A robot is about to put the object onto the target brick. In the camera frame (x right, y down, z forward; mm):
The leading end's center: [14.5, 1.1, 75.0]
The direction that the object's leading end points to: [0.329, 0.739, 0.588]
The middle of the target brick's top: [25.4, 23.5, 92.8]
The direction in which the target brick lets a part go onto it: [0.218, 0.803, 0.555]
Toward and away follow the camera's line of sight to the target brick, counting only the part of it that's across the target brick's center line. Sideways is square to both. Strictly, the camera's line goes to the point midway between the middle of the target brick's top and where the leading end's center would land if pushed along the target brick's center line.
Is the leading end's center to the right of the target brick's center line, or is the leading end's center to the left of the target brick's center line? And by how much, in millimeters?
4.2 mm left

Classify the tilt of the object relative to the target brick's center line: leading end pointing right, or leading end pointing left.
right

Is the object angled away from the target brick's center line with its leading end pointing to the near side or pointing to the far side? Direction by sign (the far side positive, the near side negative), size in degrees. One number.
4

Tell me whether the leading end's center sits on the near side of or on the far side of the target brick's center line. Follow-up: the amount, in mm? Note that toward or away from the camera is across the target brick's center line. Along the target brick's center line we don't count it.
2.4 mm to the near side
